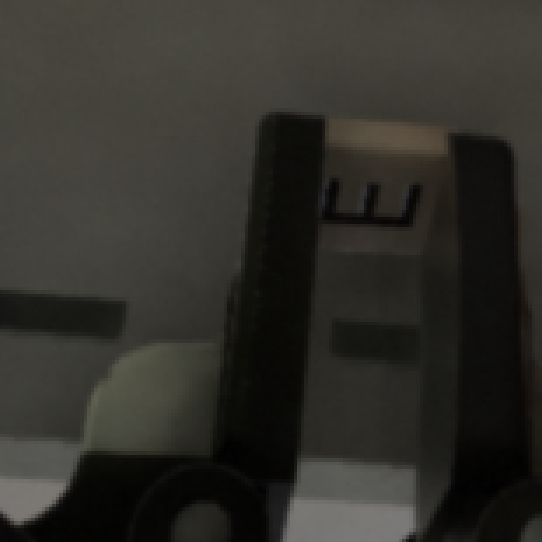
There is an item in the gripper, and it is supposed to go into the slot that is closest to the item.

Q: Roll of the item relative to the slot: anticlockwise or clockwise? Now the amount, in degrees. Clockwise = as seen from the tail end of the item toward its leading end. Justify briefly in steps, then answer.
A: Across its leading end, its midline runs from (278, 233) to (434, 243)
Matched to the slot, that would run from (278, 231) to (434, 245)
So it's rolled about 2° anticlockwise
So: 2 degrees anticlockwise

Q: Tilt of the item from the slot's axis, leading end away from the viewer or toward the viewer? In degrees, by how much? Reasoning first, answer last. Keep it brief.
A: If it were straight, the item would be seen about 29° from end-on
It's seen about 36° from end-on
Its tail end leans 36 - 29 = 7° away from the viewer, so its leading end points toward the viewer
So: 7 degrees toward

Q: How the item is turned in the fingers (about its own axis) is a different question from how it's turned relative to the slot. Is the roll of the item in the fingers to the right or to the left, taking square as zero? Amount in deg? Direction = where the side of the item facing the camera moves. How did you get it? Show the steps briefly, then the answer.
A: Across its leading end, its midline runs from (278, 233) to (434, 243)
Square in the fingers, that would run from (278, 231) to (434, 245)
So it's rolled about 2° to the right
So: 2 degrees right

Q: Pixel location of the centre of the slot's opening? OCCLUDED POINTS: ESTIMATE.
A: (403, 344)

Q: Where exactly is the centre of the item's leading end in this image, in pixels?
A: (357, 238)

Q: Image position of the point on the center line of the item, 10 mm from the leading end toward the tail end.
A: (368, 187)

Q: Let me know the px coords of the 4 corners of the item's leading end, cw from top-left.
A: (279, 217), (433, 227), (435, 259), (278, 249)

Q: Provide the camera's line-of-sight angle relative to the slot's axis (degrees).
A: 25

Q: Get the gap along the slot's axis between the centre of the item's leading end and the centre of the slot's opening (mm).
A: 24.2

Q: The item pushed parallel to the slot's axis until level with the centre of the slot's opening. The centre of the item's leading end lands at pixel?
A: (332, 323)

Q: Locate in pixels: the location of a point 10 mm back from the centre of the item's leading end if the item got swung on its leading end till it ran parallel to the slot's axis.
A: (368, 197)

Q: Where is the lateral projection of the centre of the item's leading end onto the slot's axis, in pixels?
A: (435, 261)
